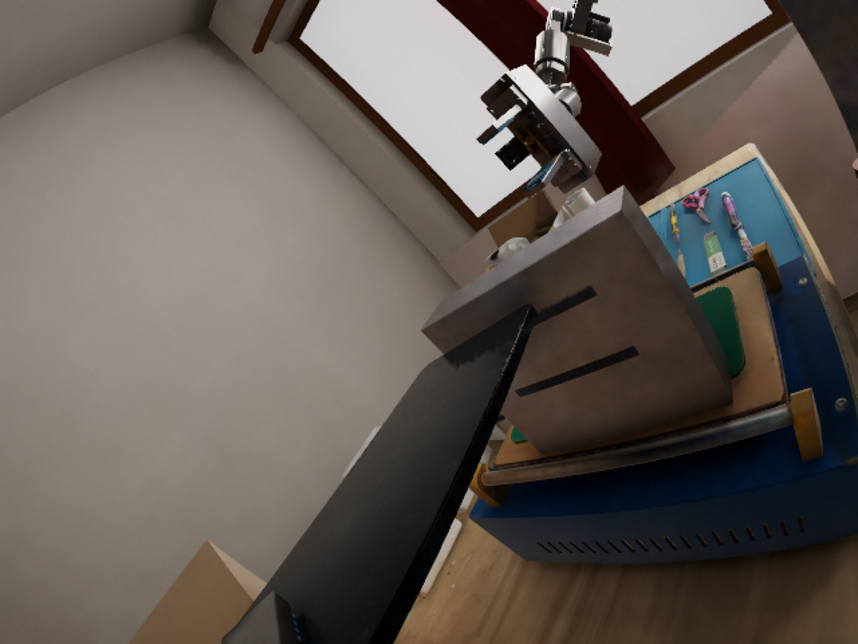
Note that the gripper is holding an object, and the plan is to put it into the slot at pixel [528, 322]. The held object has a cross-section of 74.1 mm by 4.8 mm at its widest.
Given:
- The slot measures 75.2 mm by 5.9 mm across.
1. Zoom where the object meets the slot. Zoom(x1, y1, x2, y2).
zoom(200, 174, 670, 644)
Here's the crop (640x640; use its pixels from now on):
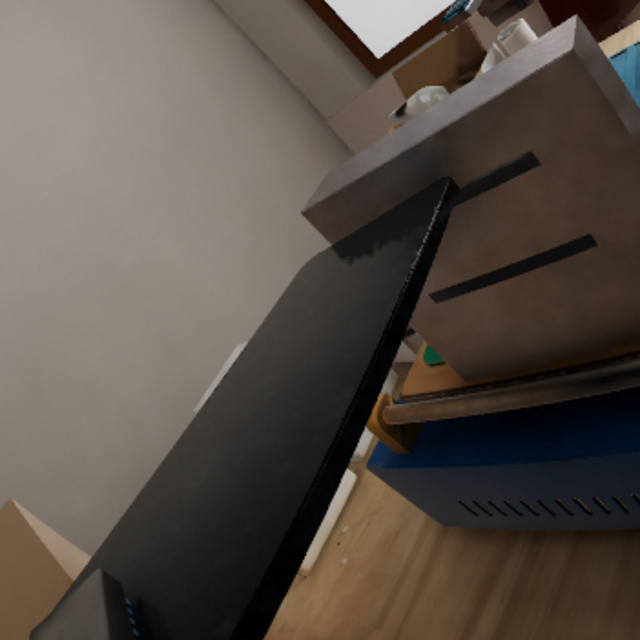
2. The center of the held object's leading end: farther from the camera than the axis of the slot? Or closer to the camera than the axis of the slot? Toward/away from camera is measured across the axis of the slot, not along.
farther
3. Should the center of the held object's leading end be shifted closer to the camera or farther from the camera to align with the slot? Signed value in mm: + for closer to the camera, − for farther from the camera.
17.3
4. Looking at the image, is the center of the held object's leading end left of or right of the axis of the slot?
left
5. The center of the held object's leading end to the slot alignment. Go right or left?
right
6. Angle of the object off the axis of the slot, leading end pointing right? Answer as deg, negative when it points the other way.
0
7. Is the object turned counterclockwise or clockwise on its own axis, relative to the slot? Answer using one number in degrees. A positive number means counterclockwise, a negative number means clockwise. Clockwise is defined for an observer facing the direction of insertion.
1
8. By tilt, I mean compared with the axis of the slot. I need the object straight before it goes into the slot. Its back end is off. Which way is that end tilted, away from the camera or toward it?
Toward the camera.
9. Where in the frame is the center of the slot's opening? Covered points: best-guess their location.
(446, 201)
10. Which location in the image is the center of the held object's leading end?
(376, 224)
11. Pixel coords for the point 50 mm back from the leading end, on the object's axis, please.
(325, 312)
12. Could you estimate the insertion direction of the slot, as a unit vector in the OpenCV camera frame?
[0.43, -0.61, 0.67]
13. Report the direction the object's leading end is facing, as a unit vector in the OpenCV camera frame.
[0.38, -0.48, 0.79]
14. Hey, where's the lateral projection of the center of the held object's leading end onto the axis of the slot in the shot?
(440, 216)
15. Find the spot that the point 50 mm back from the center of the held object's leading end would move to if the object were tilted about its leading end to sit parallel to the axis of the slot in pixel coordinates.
(317, 329)
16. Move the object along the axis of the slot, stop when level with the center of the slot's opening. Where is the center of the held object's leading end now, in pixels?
(384, 210)
